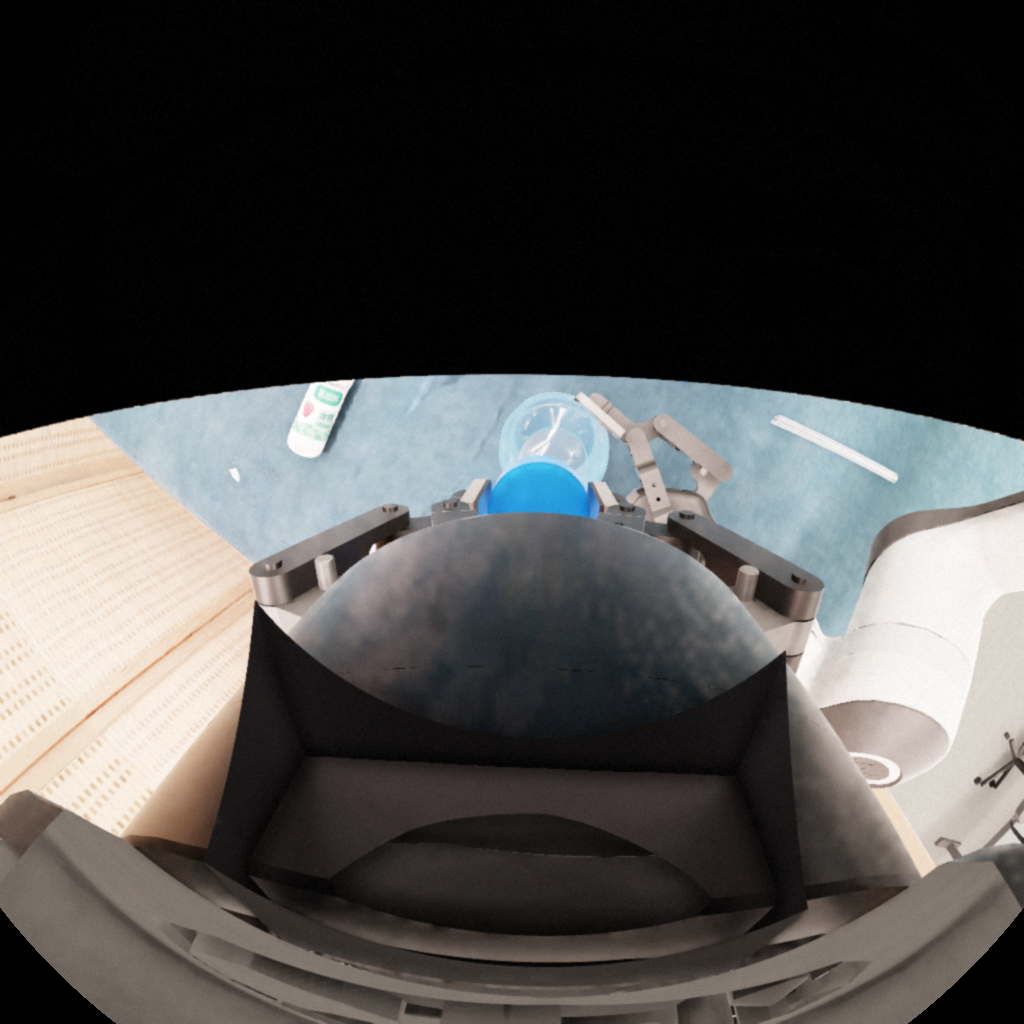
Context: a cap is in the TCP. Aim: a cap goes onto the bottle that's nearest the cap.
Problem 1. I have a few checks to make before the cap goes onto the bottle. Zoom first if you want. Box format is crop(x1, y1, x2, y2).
crop(430, 370, 640, 580)
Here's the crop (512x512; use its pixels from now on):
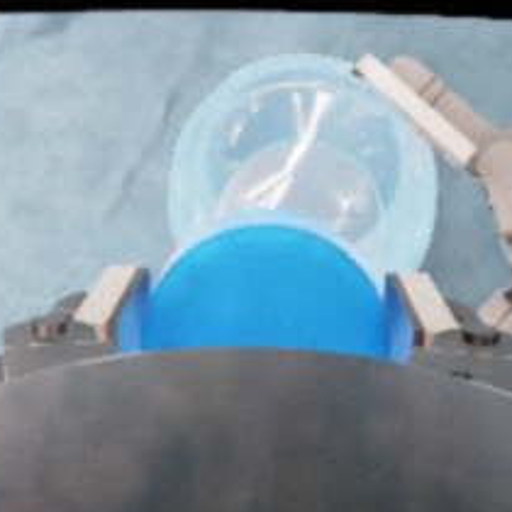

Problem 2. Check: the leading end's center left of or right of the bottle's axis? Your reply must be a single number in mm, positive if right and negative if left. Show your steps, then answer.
Leading end at [266, 323], bottle at [300, 231]
Gap along the axis ≈ 24.6 mm
Pushed straight on, it lands at [271, 294]
Its miss has a component of 28.1 px left
Scale that way ≈ 5.1 px/mm
Offset = 28.1 / 5.1 = 5.5 mm
Answer: -5.5

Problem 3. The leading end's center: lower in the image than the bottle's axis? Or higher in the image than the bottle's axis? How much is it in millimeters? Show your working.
Leading end at [266, 323], bottle at [300, 231]
Gap along the axis ≈ 24.6 mm
Pushed straight on, it lands at [271, 294]
Its miss has a component of 63.0 px down in the image
Scale that way ≈ 5.02 px/mm
Offset = 63.0 / 5.02 = 12.5 mm
Answer: 12.5 mm lower

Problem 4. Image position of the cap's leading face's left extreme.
[151, 321]

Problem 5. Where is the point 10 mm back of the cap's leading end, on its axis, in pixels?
[266, 336]

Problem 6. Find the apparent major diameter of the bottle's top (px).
173

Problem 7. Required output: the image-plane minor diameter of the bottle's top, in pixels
168

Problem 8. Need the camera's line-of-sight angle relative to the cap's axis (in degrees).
13

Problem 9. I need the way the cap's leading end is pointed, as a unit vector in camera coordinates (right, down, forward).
[0.07, -0.25, 0.97]

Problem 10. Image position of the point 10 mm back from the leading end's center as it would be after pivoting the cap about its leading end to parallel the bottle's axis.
[264, 336]
